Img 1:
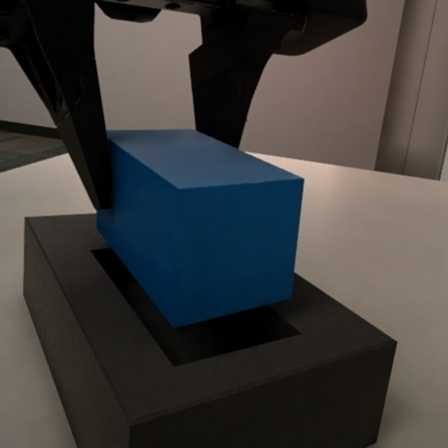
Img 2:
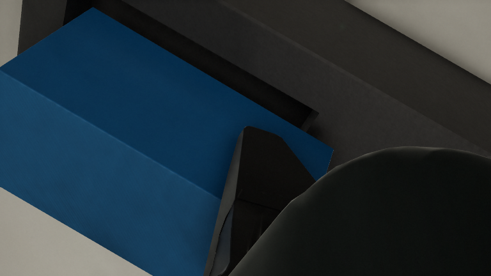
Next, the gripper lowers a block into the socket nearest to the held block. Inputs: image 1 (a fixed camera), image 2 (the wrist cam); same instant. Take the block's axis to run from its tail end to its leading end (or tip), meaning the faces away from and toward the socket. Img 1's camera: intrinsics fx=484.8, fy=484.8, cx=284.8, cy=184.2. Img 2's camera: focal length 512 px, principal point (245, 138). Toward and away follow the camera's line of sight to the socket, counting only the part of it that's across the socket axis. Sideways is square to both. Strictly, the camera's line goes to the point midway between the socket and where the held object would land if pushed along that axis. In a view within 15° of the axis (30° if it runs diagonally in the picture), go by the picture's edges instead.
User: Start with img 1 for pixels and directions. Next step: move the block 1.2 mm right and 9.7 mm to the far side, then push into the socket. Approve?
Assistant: Not yet. That move goes the wrong way. Tilt the block's tail end 3° right and 2° to the far side, pivoting on its leading end. Move the block 1.2 mm right and 9.7 mm to the near side. Then push it straight in.
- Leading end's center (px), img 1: (182, 259)
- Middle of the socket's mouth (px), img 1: (183, 287)
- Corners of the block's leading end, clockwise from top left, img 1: (96, 228), (188, 217), (291, 298), (173, 329)
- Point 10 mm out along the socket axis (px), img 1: (186, 260)
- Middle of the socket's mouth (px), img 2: (176, 92)
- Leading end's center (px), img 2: (190, 124)
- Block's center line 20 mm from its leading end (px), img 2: (162, 162)
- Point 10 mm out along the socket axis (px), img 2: (161, 110)
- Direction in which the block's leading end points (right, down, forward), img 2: [0.31, -0.55, 0.77]
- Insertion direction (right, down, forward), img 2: [0.32, -0.60, 0.74]
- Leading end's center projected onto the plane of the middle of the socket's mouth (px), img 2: (198, 114)
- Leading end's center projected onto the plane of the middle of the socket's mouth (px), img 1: (181, 274)
